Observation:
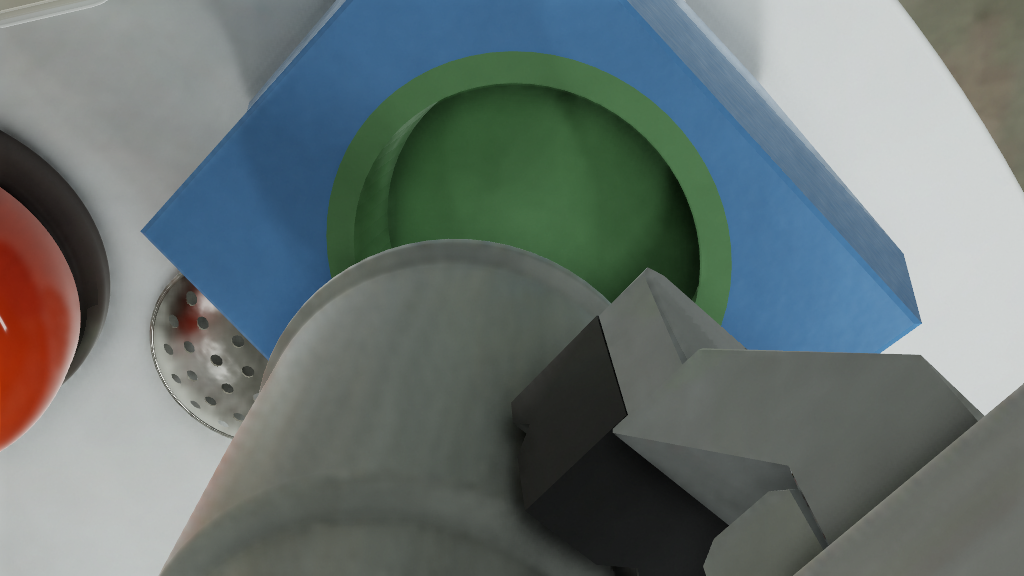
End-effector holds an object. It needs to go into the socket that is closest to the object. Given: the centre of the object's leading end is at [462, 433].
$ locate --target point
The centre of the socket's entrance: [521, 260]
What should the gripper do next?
Tilt the object's rear end 10.1 deg to the left and 3.4 deg toward the bottom of the picture, pivoting on its leading end. Move the object 11.3 mm toward the top of the picture. Then guide it straight in.

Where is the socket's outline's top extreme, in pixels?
[521, 83]

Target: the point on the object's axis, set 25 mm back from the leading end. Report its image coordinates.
[435, 545]

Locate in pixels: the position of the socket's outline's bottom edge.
[520, 419]

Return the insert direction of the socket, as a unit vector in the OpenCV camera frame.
[0.23, -0.34, 0.91]

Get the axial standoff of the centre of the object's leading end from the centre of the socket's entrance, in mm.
27.9 mm

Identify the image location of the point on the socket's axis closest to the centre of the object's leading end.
[463, 341]

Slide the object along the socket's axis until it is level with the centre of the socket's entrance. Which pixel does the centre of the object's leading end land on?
[517, 339]

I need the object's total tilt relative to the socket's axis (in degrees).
10.6 deg
